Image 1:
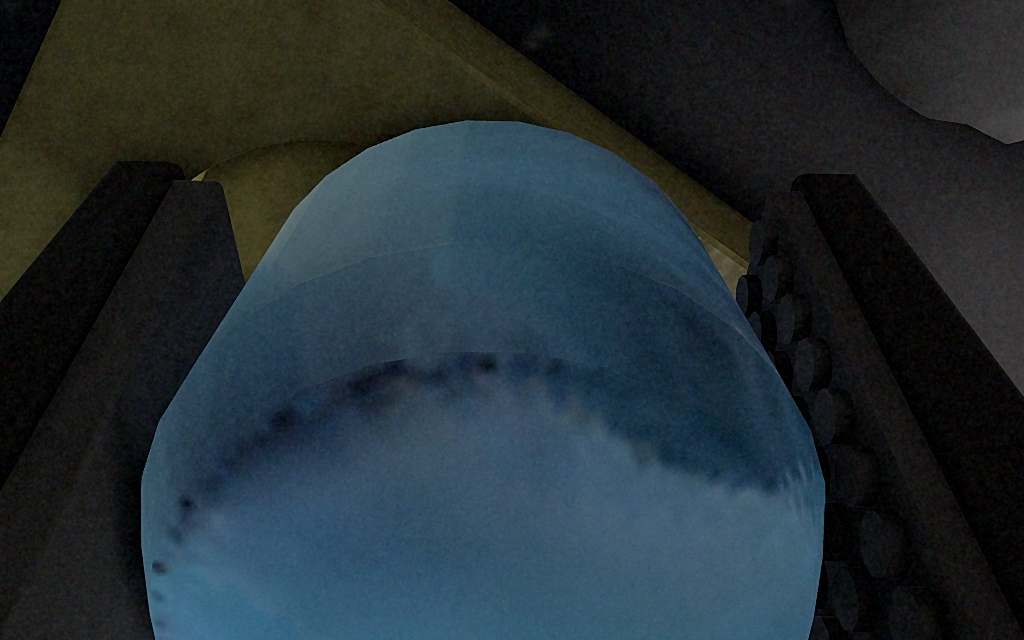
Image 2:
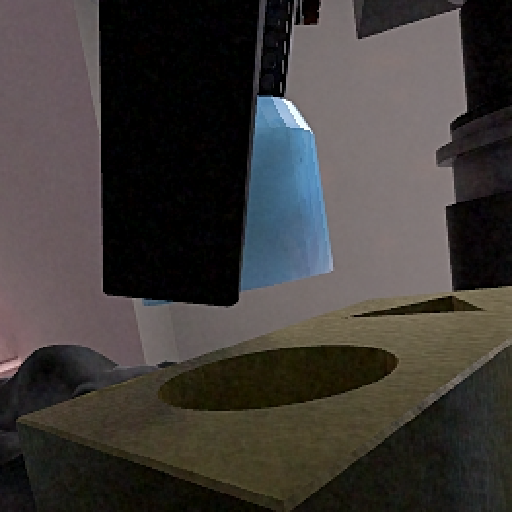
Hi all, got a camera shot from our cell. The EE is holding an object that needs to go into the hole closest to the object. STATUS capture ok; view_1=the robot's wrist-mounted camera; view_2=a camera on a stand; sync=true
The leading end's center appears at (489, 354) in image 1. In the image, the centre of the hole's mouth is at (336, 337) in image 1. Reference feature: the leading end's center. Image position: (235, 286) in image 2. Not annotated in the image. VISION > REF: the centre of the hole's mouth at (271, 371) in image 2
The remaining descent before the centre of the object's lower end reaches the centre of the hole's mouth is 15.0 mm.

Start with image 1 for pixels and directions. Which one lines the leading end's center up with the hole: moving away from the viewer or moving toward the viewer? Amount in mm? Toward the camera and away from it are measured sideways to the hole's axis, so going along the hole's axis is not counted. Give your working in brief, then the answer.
Image 1: leading end at (489, 354), hole at (336, 337)
Image 2: leading end at (235, 286), hole at (271, 371)
Let g be the gap along the axis, d the offset away from image 1's camera, and s the offset to the right in image 1
s ≈ 13.9 mm
In image 1 it looks -2.6 mm out along the axis: 0.49 g + 0.86 d - 0.14 s = -2.6
In image 2 it looks 18.2 mm out along the axis: 0.97 g - 0.07 d + 0.22 s = 18.2
Solving: g = 14.9 mm, d = -9.3 mm
So: away, 9.3 mm

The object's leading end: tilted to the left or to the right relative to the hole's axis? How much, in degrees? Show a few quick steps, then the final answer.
Leading end at (489, 354)
20 mm back along its center line: (486, 510)
If it were straight, that would be at (489, 511)
The difference has a component of 3.4 px to the left
At about 16.18 px/mm, that's 3.4 / 16.18 = 0.2 mm
Its back end leans asin(0.2 / 20) = 1° that way, so its leading end points to the right
So: right, 1°

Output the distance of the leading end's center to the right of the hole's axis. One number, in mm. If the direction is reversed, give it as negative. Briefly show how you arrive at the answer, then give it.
Leading end at (489, 354), hole at (336, 337)
Gap along the axis ≈ 15.0 mm
Pushed straight in, it lands at (488, 281)
Its miss has a component of 139.5 px to the right
Scale that way ≈ 10.07 px/mm
Offset = 139.5 / 10.07 = 13.9 mm
So: +13.9
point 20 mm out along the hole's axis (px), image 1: (296, 452)
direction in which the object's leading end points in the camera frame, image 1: [-0.02, -0.44, 0.90]
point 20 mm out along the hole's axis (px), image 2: (253, 256)
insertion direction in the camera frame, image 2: [0.18, 0.97, 0.16]
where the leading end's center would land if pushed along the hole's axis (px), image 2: (247, 357)

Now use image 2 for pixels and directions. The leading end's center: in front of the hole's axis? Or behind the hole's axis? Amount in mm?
behind, 16.1 mm

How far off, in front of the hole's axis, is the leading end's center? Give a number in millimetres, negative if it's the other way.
-16.1

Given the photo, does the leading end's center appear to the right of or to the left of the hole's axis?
left

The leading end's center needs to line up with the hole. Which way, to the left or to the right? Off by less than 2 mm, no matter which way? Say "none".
right
